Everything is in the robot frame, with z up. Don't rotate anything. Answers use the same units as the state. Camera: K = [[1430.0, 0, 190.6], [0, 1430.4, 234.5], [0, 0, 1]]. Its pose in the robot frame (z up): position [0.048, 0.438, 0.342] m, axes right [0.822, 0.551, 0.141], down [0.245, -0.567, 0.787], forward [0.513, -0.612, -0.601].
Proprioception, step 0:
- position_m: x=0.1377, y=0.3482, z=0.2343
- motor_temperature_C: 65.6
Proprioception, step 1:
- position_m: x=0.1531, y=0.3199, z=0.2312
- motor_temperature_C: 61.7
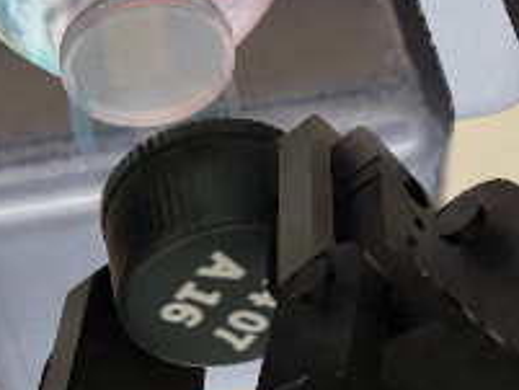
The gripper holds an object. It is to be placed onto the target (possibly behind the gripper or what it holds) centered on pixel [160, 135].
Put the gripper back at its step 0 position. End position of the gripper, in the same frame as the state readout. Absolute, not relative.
x=0.1377, y=0.3482, z=0.2343

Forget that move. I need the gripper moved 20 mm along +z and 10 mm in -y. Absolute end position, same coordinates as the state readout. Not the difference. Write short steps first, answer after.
Now at x=0.1531, y=0.3199, z=0.2312
Move by x=0.0000, y=-0.0100, z=0.0200
x: 0.1531 + 0.0000 = 0.1531
y: 0.3199 - 0.0100 = 0.3099
z: 0.2312 + 0.0200 = 0.2512
So: x=0.1531, y=0.3099, z=0.2512

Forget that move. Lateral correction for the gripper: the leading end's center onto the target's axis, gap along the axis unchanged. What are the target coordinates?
x=0.1493, y=0.3162, z=0.2312
